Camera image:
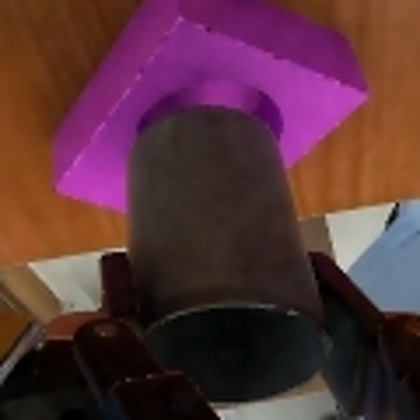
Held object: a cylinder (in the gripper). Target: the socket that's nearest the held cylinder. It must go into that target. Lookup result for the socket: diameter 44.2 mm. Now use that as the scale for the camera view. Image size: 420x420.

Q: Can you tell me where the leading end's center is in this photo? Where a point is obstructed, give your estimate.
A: (201, 162)
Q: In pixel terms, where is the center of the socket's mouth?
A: (207, 135)
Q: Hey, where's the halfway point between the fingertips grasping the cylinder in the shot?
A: (210, 285)
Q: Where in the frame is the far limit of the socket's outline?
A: (214, 180)
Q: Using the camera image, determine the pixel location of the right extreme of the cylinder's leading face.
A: (280, 151)
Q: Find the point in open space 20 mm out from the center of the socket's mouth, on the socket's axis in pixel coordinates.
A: (216, 187)
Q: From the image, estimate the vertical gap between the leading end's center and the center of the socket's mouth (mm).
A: 14 mm
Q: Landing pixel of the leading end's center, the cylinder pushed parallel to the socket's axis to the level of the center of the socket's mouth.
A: (196, 126)
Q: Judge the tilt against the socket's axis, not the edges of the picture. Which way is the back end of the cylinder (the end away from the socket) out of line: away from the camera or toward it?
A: Toward it
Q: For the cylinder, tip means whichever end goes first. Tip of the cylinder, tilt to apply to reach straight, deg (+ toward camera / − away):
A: 5.3°
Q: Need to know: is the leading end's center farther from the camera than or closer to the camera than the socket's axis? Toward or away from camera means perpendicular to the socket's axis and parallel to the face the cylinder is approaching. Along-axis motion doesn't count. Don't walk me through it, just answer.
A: Closer
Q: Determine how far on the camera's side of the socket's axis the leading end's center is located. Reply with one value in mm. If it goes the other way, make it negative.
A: 5
